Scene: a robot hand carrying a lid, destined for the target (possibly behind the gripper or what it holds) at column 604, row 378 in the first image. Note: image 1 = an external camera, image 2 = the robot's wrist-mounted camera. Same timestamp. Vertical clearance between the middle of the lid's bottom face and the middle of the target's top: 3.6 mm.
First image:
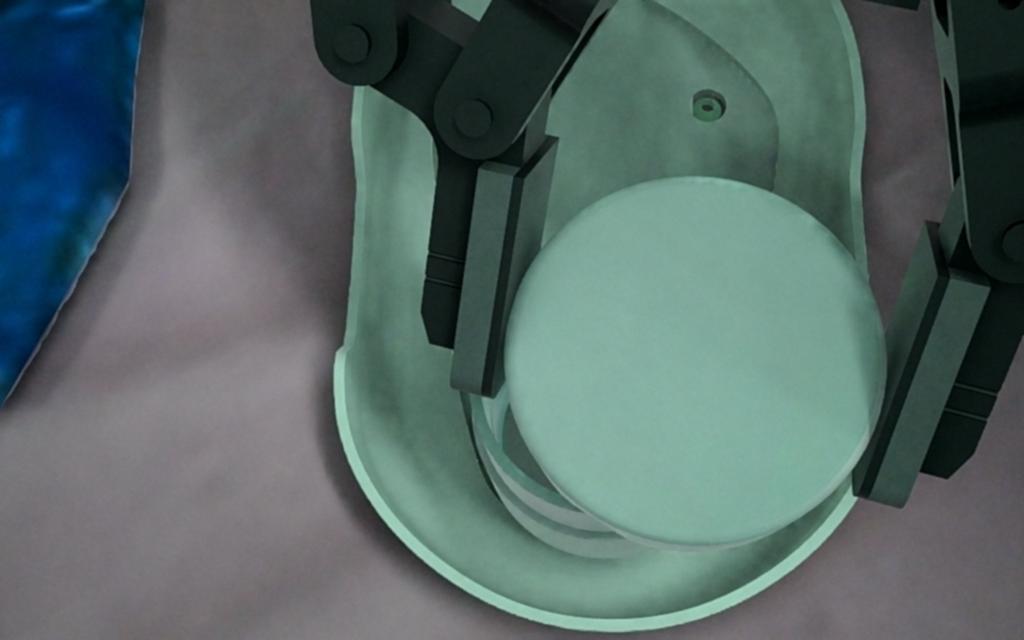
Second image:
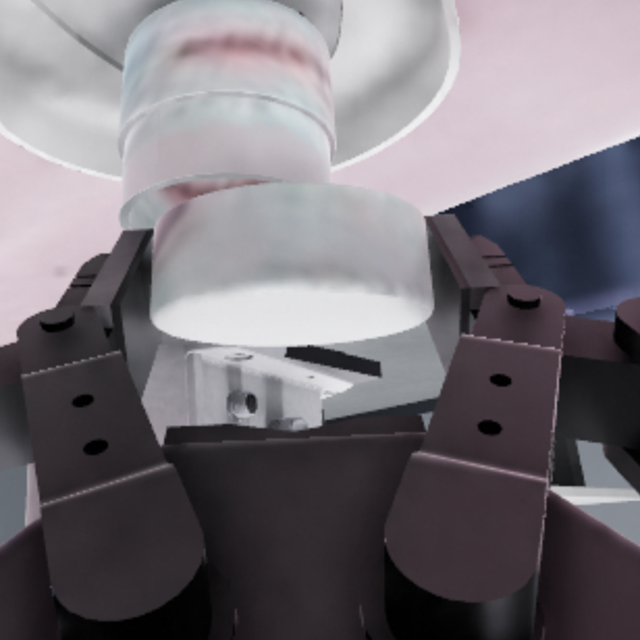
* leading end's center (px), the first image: [686, 377]
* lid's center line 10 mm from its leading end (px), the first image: [689, 363]
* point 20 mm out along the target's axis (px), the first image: [604, 340]
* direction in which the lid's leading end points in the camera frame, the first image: [0.11, 0.26, 0.96]
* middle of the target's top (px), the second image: [228, 223]
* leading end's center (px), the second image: [290, 231]
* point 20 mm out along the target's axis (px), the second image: [228, 315]
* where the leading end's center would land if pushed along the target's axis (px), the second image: [289, 216]
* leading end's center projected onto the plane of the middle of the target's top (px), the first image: [685, 383]
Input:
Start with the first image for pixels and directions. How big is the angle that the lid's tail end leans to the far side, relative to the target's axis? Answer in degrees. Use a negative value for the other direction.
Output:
-5
